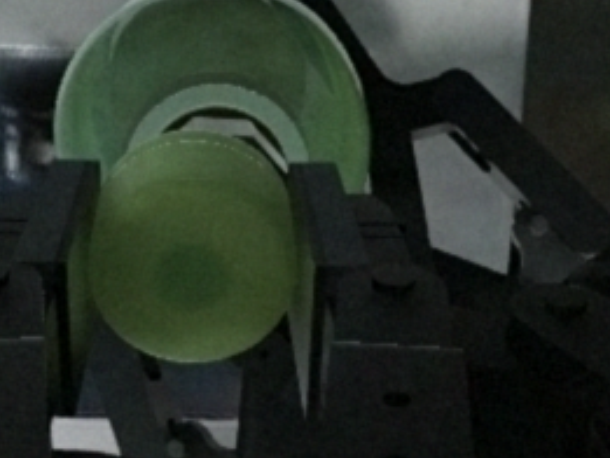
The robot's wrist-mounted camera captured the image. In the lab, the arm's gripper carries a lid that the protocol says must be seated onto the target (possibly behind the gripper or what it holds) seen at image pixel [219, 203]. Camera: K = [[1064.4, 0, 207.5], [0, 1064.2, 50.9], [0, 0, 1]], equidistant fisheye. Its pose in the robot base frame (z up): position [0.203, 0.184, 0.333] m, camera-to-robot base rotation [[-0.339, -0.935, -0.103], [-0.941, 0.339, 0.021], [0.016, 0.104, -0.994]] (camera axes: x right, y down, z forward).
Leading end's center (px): (193, 220)
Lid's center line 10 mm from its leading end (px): (192, 250)
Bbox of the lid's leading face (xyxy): [97, 129, 291, 304]
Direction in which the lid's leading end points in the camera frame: [0.00, -0.28, 0.96]
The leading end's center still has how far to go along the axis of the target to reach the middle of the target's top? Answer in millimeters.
Can't tell exactly from nearly end-on: probably 4 to 22 mm. A look from the side would help.
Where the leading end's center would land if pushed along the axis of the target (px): (193, 205)
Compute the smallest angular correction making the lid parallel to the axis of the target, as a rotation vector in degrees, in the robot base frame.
[4, 9, 0]
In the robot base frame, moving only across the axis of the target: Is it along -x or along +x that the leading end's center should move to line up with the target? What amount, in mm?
1 mm -x
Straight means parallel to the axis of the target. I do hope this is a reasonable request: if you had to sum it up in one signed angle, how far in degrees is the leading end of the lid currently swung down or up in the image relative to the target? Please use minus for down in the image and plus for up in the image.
+10°
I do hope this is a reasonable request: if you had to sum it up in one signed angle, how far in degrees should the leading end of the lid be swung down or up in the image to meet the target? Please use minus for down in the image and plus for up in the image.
-10°
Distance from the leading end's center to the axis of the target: 4 mm
